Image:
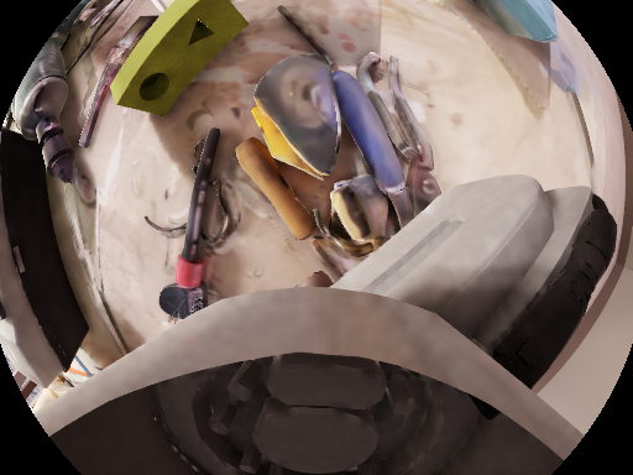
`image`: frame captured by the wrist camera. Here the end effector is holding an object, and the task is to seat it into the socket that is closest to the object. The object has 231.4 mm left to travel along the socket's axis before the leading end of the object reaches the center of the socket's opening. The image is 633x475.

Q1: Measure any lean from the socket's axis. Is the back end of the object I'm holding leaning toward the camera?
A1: Yes.

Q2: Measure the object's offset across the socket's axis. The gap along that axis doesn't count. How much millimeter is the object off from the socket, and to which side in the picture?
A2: 7.0 mm to the right

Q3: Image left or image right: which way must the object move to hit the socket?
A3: Image left
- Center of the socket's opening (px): (154, 87)
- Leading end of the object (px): (303, 280)
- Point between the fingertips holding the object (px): (323, 303)
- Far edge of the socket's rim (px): (160, 96)
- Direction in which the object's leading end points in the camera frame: [-0.60, -0.76, 0.25]
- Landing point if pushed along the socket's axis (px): (160, 82)
